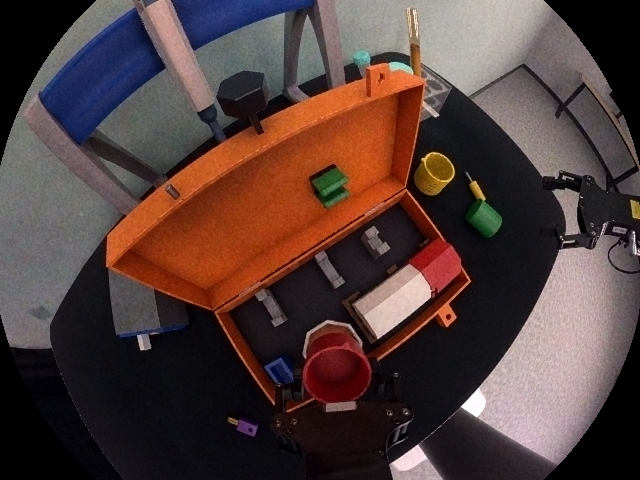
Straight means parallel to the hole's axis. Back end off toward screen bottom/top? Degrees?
Toward screen bottom, 6°
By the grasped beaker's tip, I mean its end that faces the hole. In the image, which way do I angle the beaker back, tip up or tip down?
Tip down
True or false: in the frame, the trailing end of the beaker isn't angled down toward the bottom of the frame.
False
